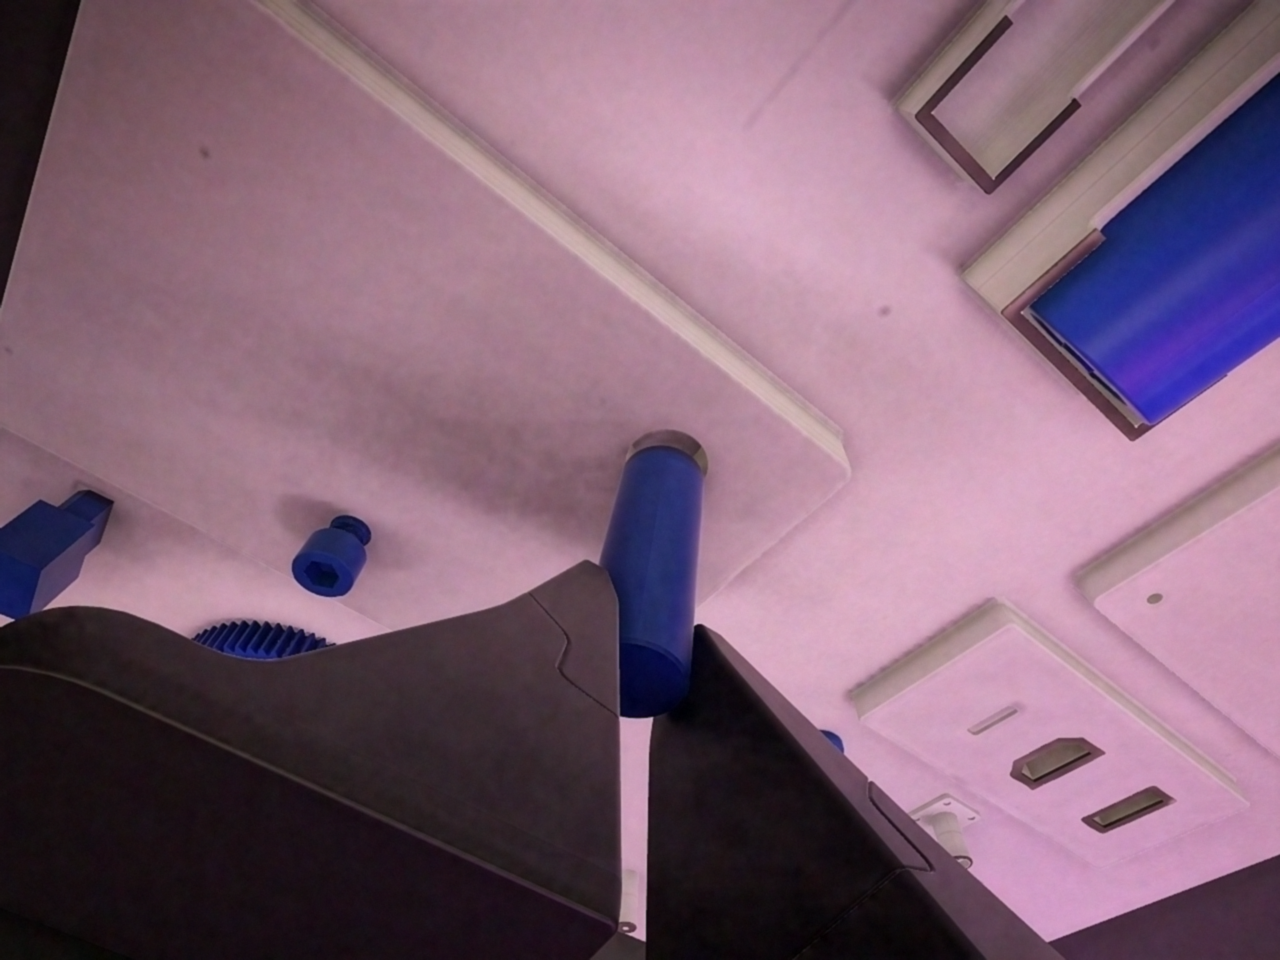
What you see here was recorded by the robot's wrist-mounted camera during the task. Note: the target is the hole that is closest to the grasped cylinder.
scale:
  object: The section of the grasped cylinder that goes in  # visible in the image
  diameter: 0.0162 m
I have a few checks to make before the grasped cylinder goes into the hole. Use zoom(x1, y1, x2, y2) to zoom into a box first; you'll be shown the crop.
zoom(490, 310, 890, 710)
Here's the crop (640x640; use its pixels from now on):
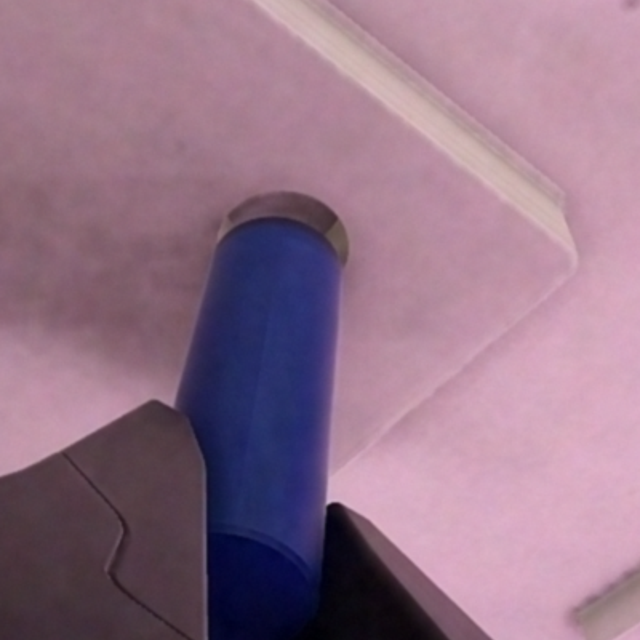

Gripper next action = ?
Swing the grasped cylinder's back end 4.1° right, pivoting on its leading end. Shift the grasped cylinder 1 mm right and 2 mm to the far side. Then push it straight in.
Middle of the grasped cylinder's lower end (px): [276, 271]
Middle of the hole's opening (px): [282, 249]
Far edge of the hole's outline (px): [280, 303]
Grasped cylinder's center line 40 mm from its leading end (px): [238, 512]
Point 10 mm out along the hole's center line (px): [281, 293]
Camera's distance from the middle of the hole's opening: 14.2 cm

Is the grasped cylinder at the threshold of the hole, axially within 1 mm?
No
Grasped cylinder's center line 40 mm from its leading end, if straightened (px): [269, 512]
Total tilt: 4.1°
